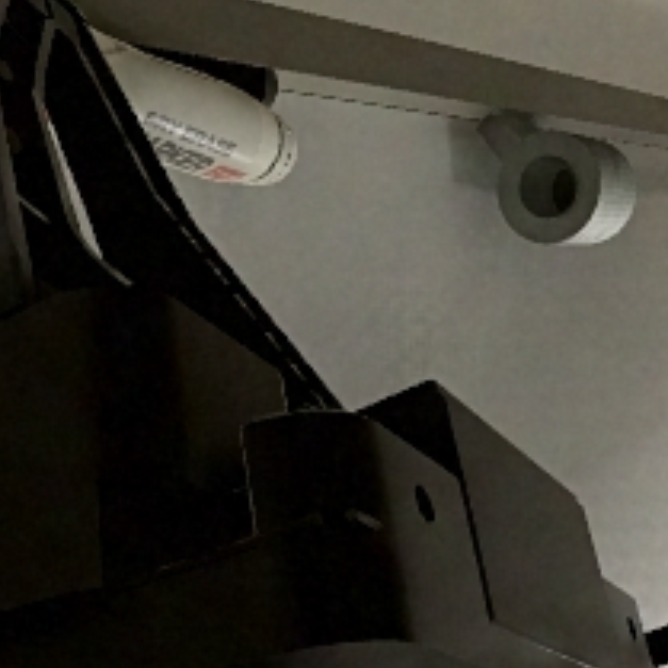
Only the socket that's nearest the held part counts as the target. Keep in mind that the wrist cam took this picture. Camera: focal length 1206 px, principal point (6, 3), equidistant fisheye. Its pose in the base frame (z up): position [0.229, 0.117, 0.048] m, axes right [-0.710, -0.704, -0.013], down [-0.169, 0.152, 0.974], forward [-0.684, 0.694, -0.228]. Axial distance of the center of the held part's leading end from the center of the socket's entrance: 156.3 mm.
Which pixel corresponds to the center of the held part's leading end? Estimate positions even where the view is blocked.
(266, 150)

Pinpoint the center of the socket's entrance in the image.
(547, 186)

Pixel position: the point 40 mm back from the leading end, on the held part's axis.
(159, 109)

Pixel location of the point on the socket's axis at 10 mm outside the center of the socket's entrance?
(536, 185)

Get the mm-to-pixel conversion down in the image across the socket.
3.4

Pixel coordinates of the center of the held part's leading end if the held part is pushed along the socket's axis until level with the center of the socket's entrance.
(548, 186)

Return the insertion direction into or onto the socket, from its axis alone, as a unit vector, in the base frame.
[-1.00, 0.00, 0.00]

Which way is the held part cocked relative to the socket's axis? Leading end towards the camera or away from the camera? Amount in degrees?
Away, 6.5°

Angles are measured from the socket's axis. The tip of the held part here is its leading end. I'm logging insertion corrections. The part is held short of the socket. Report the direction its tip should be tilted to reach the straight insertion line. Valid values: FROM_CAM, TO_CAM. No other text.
TO_CAM

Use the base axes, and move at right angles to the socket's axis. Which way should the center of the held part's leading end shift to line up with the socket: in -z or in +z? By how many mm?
0.0 mm

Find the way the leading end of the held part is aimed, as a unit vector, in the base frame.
[-0.99, 0.13, 0.08]
